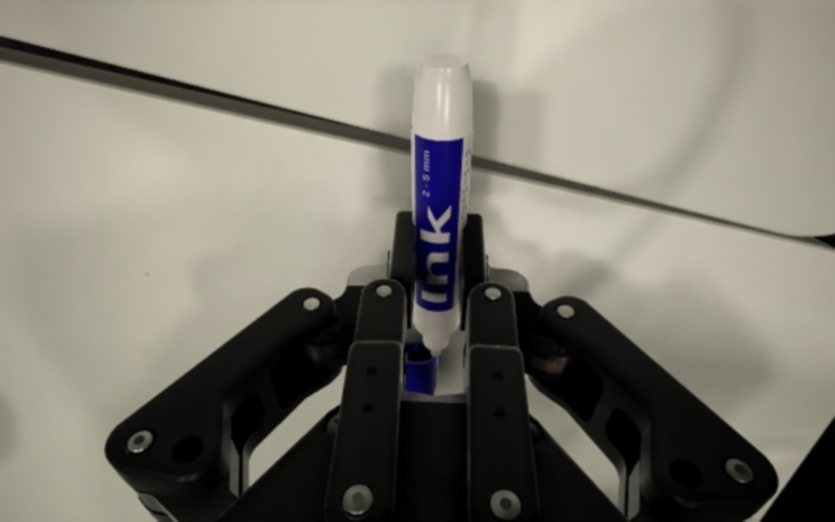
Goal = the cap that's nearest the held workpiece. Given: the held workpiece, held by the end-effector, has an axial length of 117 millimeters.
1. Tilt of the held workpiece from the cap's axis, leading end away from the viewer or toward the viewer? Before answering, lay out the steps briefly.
If it were straight, the held workpiece would be seen about 56° from end-on
It's seen about 41° from end-on
Its tail end leans 56 - 41 = 15° toward the viewer, so its leading end points away from the viewer
Answer: away
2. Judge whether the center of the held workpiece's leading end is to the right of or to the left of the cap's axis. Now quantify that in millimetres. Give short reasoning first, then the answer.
Leading end at (435, 353), cap at (417, 352)
Gap along the axis ≈ 7.5 mm
Pushed straight in, it lands at (434, 368)
Its miss has a component of 17.7 px to the right
Scale that way ≈ 2.32 px/mm
Offset = 17.7 / 2.32 = 7.6 mm
Answer: right, 7.6 mm
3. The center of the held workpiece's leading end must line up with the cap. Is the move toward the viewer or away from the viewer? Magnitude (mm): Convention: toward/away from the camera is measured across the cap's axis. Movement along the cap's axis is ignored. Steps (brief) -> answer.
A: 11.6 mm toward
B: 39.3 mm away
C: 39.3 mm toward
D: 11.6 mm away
Leading end at (435, 353), cap at (417, 352)
Gap along the axis ≈ 7.5 mm
Pushed straight in, it lands at (434, 368)
Its miss has a component of 15.6 px toward the viewer
Scale that way ≈ 1.34 px/mm
Offset = 15.6 / 1.34 = 11.6 mm
Answer: D
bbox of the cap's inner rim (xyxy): [400, 342, 434, 361]
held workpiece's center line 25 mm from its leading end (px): (436, 309)
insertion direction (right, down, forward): [-0.02, 0.92, 0.39]
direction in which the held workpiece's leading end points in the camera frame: [0.00, 0.78, 0.63]
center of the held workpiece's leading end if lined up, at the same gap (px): (417, 337)
